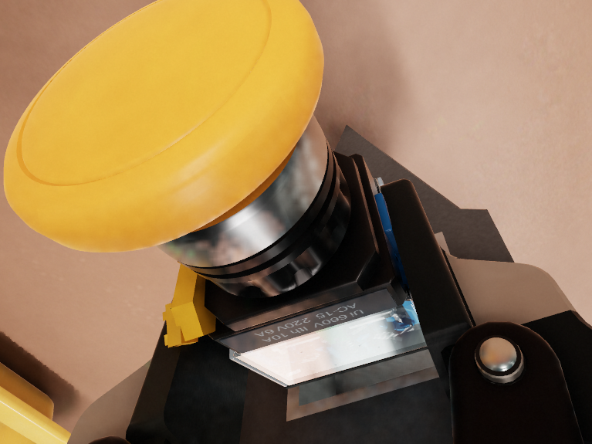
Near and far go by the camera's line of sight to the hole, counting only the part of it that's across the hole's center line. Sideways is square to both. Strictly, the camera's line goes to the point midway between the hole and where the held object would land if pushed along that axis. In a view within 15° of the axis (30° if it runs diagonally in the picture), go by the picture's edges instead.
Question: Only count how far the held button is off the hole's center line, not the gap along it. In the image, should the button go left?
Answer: No
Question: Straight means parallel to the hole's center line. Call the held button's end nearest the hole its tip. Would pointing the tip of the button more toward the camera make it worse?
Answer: No
